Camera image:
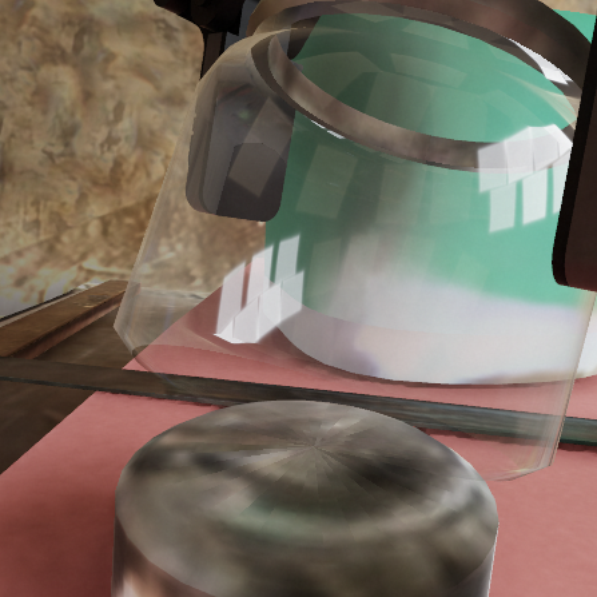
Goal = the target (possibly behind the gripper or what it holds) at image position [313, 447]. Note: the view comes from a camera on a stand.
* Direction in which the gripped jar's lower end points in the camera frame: [-0.29, 0.95, -0.10]
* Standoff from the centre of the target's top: 11.9 mm
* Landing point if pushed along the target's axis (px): [320, 464]
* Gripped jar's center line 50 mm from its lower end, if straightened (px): [353, 114]

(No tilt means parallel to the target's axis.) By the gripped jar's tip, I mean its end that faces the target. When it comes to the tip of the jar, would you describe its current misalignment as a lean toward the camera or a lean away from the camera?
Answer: Toward

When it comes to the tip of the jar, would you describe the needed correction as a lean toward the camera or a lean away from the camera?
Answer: Away

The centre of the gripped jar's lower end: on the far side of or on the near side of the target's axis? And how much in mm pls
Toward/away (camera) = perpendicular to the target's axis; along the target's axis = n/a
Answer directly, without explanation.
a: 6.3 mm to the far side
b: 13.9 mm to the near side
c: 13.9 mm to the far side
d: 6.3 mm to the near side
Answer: d

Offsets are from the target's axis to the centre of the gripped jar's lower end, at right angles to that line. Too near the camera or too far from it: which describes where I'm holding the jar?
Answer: Too near the camera.

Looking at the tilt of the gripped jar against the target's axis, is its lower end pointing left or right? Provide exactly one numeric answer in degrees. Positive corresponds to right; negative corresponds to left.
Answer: -12

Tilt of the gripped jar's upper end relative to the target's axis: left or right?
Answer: Right
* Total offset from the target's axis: 6.5 mm
